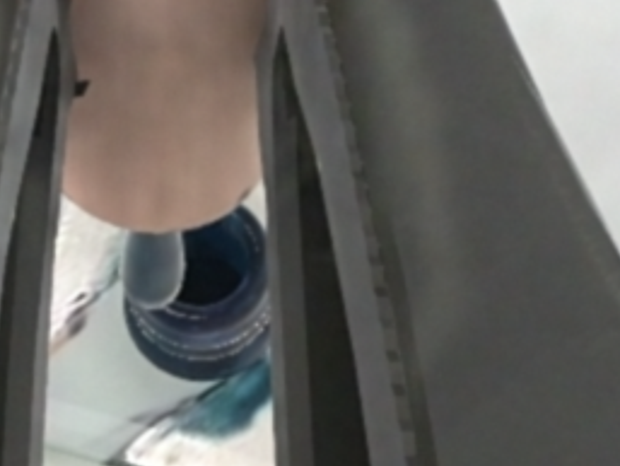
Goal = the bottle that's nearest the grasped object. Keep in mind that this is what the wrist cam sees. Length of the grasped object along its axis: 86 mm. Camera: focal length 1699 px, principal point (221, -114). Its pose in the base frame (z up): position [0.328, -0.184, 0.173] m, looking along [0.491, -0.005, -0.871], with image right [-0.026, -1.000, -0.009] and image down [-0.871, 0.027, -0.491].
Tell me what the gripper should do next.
Tilt the grasped object's top 4 deg left and 7 deg towards the camera, pivoting on its leading end. Move the grasped object 4 mm right and 3 mm away from the camera. Then slide it straight in.
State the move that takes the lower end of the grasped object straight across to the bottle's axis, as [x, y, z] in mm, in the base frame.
[3.7, -3.7, 0.0]
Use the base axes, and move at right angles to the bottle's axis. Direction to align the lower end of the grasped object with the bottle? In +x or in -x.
+x
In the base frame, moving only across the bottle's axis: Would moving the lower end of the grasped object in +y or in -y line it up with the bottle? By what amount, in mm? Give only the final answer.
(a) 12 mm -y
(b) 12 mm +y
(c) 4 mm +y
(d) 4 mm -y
d
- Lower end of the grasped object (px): (150, 287)
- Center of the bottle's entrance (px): (200, 256)
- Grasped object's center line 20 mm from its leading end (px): (155, 160)
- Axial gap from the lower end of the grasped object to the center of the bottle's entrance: 5 mm
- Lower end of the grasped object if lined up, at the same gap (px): (199, 237)
